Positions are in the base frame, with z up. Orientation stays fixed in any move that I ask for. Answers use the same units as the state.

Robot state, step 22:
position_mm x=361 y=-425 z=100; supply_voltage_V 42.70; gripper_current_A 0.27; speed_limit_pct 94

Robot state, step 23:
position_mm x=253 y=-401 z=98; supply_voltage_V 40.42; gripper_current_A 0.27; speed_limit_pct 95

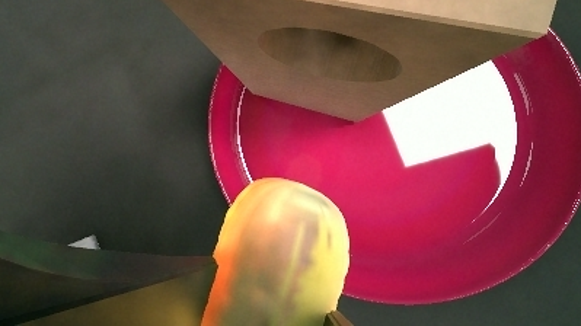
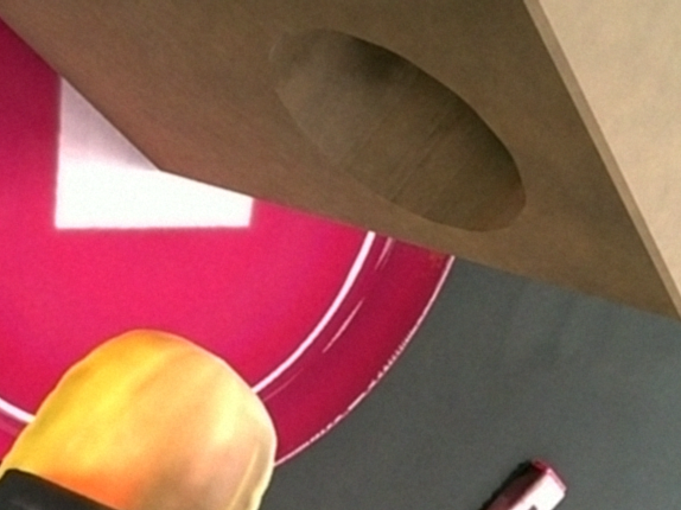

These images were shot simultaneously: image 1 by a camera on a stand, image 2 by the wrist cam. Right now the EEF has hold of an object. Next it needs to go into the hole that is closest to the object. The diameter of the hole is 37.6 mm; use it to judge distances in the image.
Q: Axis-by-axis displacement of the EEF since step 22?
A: x=-108 y=24 z=-2
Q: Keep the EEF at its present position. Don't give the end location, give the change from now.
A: x=0 y=0 z=0
